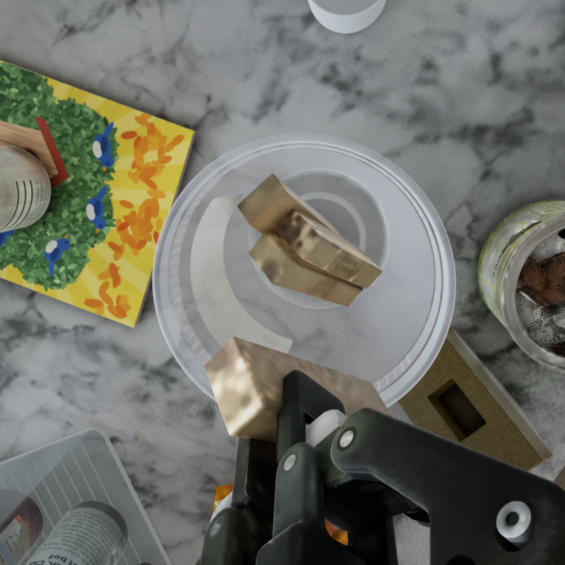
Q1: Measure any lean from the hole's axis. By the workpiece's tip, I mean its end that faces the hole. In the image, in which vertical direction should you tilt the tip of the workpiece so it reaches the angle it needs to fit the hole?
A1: Up

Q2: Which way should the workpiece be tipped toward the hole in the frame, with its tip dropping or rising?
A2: rising

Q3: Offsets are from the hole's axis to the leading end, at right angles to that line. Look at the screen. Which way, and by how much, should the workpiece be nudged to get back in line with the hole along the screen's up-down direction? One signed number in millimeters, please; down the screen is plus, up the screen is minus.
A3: -2.5 mm

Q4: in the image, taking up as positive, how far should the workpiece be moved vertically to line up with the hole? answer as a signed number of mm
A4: +2.5 mm

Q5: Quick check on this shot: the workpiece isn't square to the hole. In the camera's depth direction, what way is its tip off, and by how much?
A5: Toward the camera, 8°

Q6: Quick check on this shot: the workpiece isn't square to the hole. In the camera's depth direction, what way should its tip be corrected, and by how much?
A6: Away from the camera, 8°

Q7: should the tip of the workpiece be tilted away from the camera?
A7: yes
